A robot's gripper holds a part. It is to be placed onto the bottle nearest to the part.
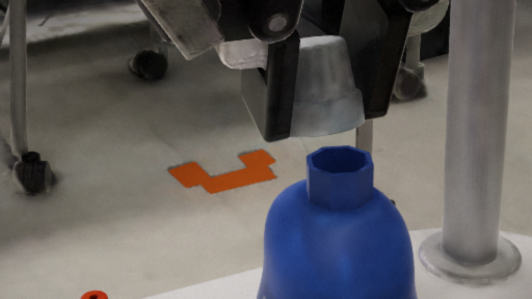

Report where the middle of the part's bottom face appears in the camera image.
[319, 127]

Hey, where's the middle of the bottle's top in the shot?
[339, 160]

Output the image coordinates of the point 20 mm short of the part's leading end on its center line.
[310, 54]

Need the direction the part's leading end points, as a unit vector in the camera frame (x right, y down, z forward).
[0.14, 0.96, 0.23]

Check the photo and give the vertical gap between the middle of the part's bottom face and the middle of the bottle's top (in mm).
13.9 mm

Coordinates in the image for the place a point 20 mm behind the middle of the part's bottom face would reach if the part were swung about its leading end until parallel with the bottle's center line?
[319, 58]

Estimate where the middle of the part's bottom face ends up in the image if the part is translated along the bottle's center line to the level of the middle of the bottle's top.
[319, 172]

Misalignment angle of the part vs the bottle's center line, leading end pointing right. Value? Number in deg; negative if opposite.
7.5

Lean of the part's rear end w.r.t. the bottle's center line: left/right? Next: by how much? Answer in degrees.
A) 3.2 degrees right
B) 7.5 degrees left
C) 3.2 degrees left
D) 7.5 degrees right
B

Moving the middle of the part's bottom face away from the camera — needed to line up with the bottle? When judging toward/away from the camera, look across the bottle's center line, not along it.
yes

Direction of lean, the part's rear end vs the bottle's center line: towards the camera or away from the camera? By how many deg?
away, 12.6 degrees
